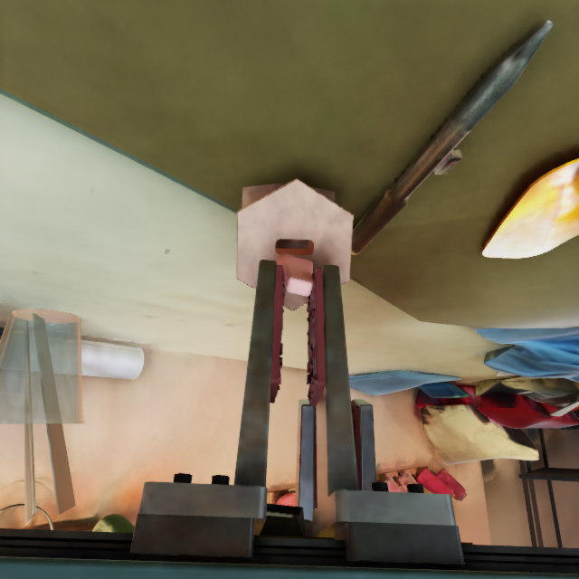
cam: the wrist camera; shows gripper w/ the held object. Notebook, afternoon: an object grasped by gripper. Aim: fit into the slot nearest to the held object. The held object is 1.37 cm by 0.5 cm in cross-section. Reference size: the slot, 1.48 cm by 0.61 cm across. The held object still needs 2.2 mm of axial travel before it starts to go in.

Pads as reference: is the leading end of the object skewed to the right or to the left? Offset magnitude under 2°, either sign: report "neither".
neither
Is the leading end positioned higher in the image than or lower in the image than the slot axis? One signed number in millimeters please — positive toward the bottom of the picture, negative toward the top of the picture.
5.7
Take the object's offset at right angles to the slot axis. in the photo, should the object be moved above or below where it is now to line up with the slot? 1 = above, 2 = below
1
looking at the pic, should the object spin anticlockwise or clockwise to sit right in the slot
anticlockwise
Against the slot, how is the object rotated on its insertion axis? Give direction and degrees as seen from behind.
Clockwise 12.5°
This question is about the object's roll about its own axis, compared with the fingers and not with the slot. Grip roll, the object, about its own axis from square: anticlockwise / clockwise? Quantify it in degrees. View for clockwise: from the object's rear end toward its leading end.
Clockwise, 9.3°
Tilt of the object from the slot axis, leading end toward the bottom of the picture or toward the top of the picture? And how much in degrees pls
Up, 4.5°
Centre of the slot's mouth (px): (294, 247)
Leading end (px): (294, 262)
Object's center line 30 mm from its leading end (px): (298, 284)
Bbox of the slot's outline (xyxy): [275, 238, 313, 255]
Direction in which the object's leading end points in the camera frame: [-0.03, -0.29, 0.96]
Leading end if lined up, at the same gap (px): (295, 247)
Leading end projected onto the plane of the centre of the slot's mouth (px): (294, 261)
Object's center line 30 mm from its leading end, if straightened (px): (301, 277)
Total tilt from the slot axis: 4.7°
